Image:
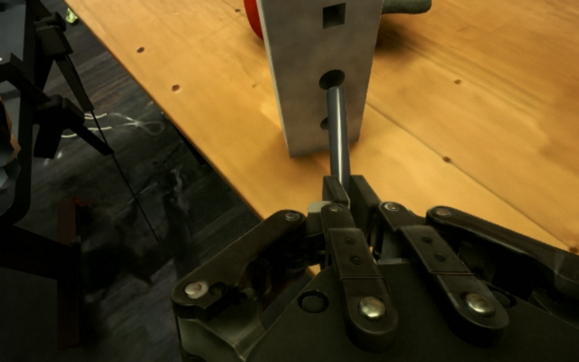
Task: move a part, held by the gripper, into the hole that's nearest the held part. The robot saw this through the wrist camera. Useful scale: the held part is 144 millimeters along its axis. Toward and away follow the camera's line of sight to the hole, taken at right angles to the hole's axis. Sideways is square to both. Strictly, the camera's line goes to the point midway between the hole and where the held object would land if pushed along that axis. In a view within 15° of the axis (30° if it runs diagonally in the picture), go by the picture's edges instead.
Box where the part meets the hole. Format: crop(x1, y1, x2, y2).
crop(280, 30, 400, 150)
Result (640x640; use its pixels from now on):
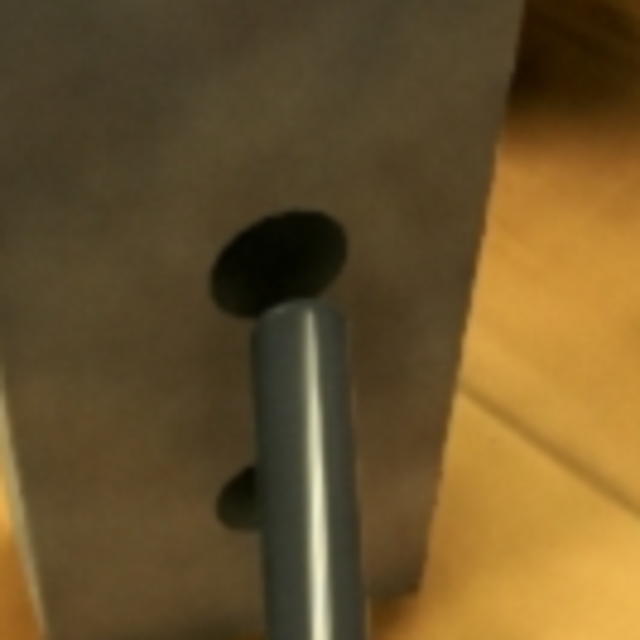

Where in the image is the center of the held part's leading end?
(299, 316)

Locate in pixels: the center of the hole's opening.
(278, 267)

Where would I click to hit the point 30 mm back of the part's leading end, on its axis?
(315, 560)

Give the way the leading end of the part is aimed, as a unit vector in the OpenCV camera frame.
[-0.02, -0.97, 0.25]

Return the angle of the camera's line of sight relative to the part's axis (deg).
60°

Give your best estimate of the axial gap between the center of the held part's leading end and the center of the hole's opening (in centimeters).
1.1 cm

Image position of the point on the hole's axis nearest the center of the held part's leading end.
(306, 335)

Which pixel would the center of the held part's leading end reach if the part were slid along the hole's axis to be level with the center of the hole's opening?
(270, 247)

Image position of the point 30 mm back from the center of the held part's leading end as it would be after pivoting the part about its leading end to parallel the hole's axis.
(383, 520)

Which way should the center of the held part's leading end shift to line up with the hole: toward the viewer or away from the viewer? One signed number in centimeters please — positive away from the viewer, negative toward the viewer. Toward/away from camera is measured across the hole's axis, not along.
0.4

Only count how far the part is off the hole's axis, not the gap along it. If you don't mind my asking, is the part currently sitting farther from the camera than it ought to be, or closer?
closer

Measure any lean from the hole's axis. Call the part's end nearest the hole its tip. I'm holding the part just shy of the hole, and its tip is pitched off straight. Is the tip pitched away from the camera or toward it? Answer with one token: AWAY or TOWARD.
TOWARD

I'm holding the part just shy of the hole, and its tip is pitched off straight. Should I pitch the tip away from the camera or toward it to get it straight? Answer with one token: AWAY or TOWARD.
AWAY
